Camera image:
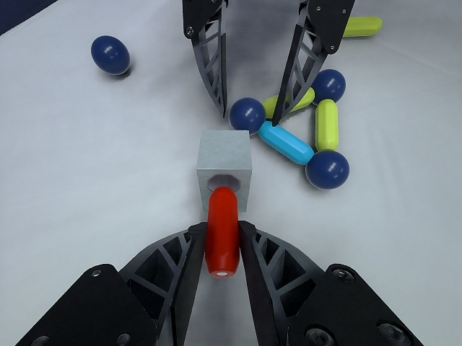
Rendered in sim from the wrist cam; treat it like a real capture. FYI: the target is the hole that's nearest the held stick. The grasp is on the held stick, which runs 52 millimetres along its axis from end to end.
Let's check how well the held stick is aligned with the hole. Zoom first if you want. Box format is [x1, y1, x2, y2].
[150, 150, 310, 310]
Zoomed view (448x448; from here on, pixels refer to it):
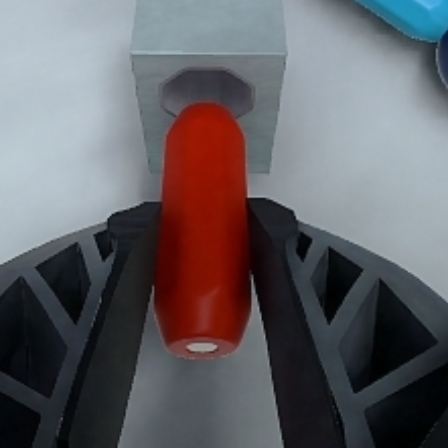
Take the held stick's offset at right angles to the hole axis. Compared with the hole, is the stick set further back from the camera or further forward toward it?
Further back
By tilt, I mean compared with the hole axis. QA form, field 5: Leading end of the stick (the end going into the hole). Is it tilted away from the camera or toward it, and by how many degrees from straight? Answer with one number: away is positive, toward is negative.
3°
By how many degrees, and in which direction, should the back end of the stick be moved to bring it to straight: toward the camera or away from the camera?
3°, away from the camera
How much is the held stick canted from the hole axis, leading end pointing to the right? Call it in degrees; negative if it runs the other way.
0
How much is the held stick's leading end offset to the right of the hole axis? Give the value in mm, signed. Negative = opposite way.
-0.2
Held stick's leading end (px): (205, 118)
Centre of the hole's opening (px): (206, 97)
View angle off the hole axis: 53°
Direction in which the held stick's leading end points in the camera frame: [-0.01, -0.73, 0.68]
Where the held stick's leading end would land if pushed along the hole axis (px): (205, 111)
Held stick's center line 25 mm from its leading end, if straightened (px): (203, 214)
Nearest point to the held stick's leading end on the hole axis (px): (206, 104)
